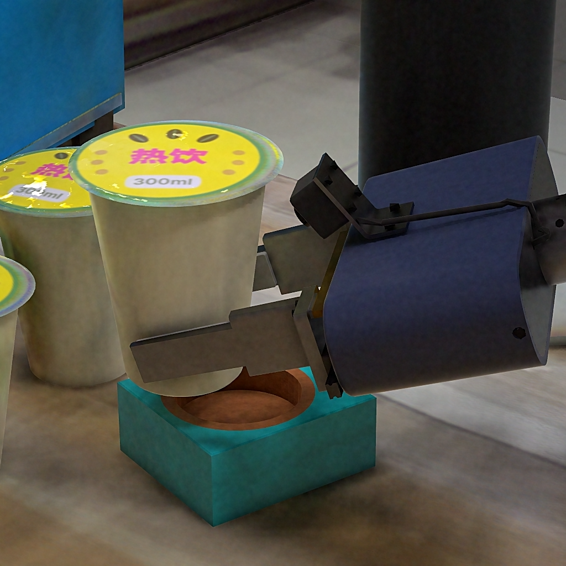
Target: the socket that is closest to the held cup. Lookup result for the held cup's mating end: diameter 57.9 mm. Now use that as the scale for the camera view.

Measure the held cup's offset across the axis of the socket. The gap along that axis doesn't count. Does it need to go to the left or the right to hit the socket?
right
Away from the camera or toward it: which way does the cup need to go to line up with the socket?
away
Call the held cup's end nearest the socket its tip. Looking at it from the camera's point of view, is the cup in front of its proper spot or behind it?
front
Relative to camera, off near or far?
Near
